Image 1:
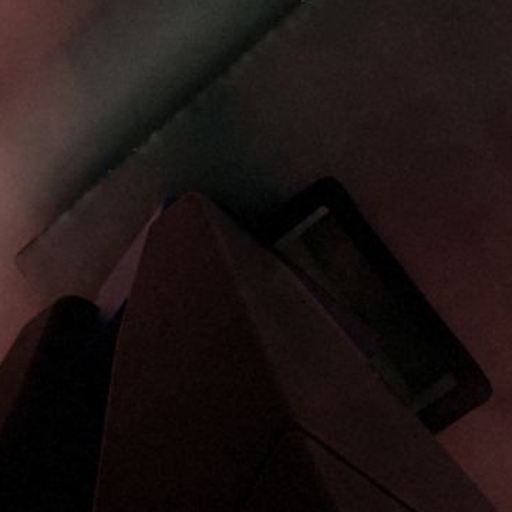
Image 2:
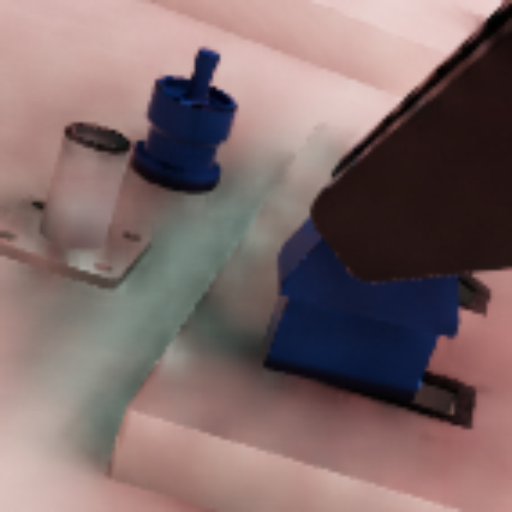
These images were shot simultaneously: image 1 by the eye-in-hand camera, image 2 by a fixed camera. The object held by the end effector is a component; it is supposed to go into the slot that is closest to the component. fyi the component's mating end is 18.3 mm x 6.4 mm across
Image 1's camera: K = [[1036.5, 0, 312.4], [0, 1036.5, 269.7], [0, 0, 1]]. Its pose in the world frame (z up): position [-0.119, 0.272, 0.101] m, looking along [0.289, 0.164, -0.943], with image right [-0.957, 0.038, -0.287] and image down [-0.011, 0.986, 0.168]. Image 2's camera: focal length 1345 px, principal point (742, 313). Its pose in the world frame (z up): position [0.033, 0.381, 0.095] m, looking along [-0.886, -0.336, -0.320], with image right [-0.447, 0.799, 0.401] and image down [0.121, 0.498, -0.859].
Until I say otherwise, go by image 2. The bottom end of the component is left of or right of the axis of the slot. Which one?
Left
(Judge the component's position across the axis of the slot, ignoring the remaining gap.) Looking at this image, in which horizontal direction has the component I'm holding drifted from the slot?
To the left.
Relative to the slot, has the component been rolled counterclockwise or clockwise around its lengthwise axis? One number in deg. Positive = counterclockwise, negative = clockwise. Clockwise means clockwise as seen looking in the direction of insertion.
13.1
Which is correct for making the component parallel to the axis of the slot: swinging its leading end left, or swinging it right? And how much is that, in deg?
Right, 0.9°
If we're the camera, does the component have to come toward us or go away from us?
away from us
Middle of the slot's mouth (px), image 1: (358, 318)
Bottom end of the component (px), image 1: (283, 299)
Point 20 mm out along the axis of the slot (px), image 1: (287, 379)
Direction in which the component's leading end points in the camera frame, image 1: [0.27, -0.18, 0.94]
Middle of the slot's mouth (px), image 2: (382, 378)
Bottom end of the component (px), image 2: (338, 372)
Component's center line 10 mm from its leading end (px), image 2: (365, 302)
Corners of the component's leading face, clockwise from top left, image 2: (262, 342), (407, 376), (413, 401), (262, 368)
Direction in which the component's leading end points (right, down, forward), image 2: [-0.41, 0.86, 0.31]
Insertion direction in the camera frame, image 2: [-0.40, 0.86, 0.32]
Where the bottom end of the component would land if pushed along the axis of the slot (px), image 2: (335, 379)
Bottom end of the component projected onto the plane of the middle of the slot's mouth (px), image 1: (286, 296)
